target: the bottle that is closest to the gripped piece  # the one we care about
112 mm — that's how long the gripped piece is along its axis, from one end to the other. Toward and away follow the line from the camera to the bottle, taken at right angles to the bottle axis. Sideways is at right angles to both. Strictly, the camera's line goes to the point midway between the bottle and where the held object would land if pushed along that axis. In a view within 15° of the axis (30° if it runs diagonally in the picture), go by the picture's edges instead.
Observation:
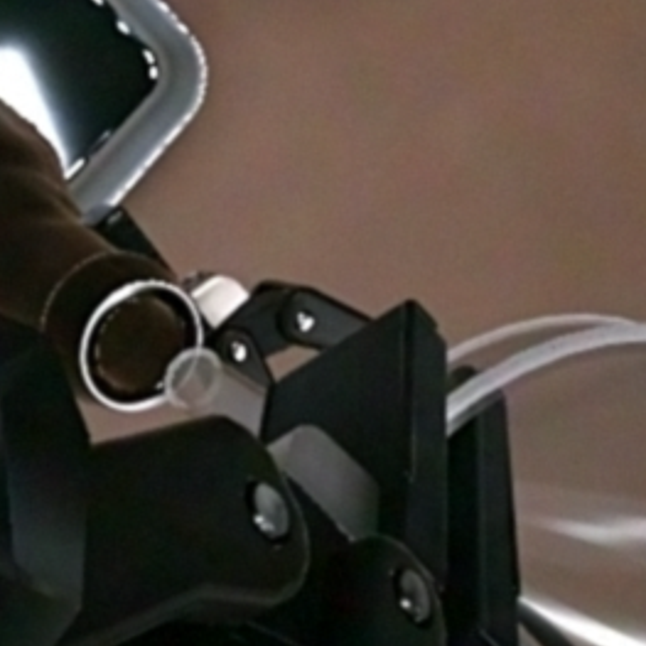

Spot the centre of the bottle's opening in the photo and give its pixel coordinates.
(142, 346)
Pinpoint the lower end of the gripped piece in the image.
(192, 377)
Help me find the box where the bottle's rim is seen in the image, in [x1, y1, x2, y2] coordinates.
[97, 299, 185, 393]
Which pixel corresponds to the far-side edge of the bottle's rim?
(175, 369)
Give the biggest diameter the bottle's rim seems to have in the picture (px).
99 px
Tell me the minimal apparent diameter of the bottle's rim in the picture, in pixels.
82 px
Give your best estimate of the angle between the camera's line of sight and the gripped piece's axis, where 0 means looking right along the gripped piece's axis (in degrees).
34 degrees
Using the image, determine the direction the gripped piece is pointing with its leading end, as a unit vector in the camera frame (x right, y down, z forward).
[-0.47, -0.12, 0.87]
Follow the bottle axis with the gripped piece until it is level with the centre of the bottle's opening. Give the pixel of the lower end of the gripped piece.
(144, 344)
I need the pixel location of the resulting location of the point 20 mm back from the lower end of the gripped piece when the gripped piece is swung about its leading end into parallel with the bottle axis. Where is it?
(240, 411)
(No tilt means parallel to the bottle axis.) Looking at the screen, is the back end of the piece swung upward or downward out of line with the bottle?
downward
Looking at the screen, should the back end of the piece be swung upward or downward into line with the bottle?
upward
